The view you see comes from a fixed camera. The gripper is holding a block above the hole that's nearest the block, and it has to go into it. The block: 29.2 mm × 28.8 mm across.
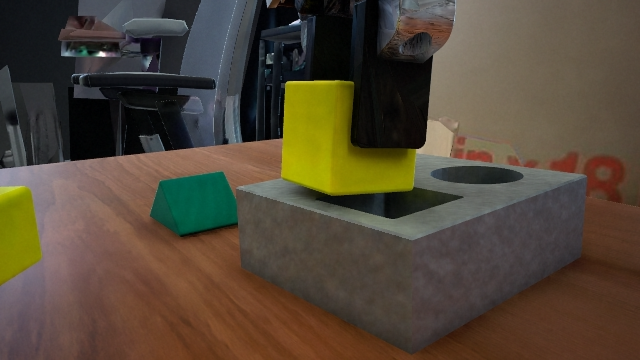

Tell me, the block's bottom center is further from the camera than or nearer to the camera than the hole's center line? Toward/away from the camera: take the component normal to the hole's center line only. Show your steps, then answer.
Bottom at (345, 185), hole at (388, 198)
Gap along the axis ≈ 1.9 mm
Pushed straight in, it lands at (345, 191)
Its miss has a component of 6.9 px further from the camera
Scale that way ≈ 0.84 px/mm
Offset = 6.9 / 0.84 = 8.2 mm
Answer: further

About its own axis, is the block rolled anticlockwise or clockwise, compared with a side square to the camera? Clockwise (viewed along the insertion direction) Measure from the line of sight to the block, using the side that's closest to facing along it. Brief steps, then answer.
Across its bottom, its midline runs from (303, 187) to (383, 183)
Square to the camera, that would run from (296, 182) to (394, 188)
So it's rolled about 35° anticlockwise
Answer: anticlockwise

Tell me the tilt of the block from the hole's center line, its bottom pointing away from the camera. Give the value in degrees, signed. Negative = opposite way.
-4

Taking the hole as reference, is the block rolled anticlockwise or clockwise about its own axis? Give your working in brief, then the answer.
Across its bottom, its midline runs from (303, 187) to (383, 183)
Matched to the hole, that would run from (307, 188) to (378, 182)
So it's rolled about 9° clockwise
Answer: clockwise

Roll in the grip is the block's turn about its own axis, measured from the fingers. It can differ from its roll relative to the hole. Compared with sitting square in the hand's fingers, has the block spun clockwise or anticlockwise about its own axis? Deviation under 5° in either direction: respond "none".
anticlockwise

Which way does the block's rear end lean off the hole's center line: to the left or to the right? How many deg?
right, 5°

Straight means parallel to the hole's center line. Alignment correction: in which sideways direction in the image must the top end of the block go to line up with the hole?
Left
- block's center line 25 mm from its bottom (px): (350, 100)
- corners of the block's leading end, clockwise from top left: (279, 179), (356, 176), (414, 191), (330, 196)
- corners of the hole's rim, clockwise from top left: (313, 199), (385, 181), (465, 196), (392, 220)
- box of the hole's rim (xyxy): [313, 181, 465, 220]
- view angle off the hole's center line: 76°
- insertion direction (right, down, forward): [0.03, 0.98, 0.21]
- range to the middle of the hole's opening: 14.4 cm
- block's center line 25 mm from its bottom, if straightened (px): (343, 100)
